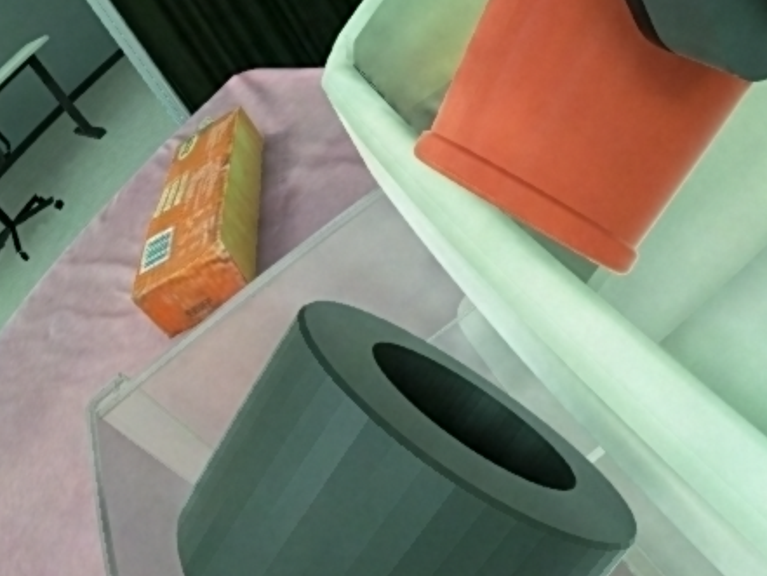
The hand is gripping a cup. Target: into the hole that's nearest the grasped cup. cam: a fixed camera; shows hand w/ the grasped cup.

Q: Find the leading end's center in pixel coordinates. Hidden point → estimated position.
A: (518, 215)
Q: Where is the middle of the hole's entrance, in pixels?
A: (476, 413)
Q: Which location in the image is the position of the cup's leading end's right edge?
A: (625, 278)
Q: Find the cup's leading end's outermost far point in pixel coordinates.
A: (525, 216)
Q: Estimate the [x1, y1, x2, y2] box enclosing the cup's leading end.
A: [410, 154, 625, 278]
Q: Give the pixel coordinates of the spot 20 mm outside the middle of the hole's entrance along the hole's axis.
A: (580, 264)
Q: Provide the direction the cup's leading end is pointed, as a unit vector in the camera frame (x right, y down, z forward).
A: [-0.49, 0.86, 0.13]
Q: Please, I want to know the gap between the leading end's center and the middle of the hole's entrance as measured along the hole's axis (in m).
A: 0.020 m
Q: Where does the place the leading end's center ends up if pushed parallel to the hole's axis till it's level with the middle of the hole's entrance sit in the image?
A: (392, 400)
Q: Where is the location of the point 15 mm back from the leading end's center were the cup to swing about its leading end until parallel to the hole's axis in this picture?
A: (613, 76)
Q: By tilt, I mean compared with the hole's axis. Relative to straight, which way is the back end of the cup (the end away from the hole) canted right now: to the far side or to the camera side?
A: Camera side
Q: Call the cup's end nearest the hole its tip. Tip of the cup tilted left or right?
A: Right
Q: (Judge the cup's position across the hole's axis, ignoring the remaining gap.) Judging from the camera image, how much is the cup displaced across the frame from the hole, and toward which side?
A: 7 mm toward the left
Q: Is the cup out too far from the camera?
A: No
